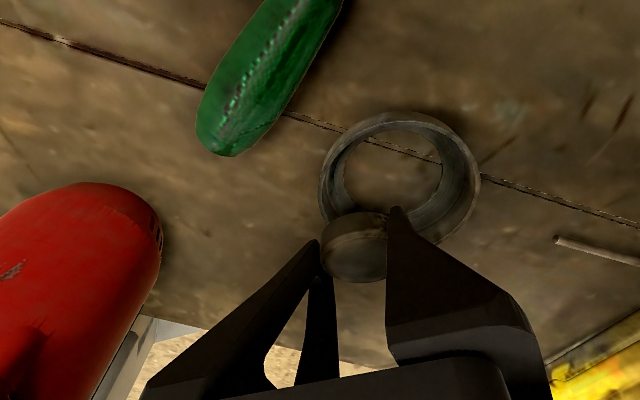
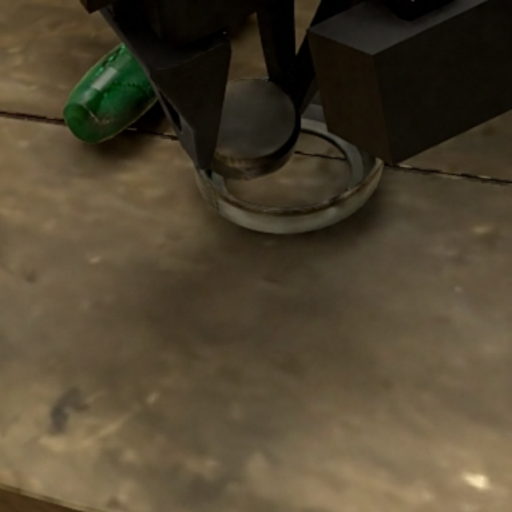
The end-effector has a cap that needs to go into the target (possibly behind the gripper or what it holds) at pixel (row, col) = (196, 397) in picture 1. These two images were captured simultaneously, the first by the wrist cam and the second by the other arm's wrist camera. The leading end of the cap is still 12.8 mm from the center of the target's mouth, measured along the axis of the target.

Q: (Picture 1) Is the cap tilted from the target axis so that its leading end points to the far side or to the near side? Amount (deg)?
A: 13° to the near side

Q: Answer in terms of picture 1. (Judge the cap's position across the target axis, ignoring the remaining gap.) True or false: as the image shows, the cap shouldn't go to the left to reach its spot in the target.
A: True

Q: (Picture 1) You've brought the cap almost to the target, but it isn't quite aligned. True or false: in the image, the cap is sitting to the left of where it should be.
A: True

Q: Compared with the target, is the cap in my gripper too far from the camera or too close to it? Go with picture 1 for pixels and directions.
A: It's too far from the camera.

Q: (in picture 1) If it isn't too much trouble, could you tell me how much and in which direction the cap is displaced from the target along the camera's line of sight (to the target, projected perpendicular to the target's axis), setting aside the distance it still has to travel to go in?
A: 7.8 mm away from the camera

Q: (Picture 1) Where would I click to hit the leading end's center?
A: [361, 238]

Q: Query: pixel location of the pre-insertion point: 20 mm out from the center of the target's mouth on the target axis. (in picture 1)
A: [404, 228]

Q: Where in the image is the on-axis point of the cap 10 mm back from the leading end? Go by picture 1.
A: [363, 260]

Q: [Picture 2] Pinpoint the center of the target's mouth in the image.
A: [287, 138]

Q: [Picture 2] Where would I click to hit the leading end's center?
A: [245, 138]

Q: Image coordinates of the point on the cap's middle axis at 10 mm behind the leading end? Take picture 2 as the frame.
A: [248, 120]

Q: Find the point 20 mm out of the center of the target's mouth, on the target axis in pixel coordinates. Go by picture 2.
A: [289, 92]

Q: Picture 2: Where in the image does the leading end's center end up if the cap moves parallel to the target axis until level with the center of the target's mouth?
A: [245, 166]

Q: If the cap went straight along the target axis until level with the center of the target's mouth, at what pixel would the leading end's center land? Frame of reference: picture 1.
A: [359, 218]
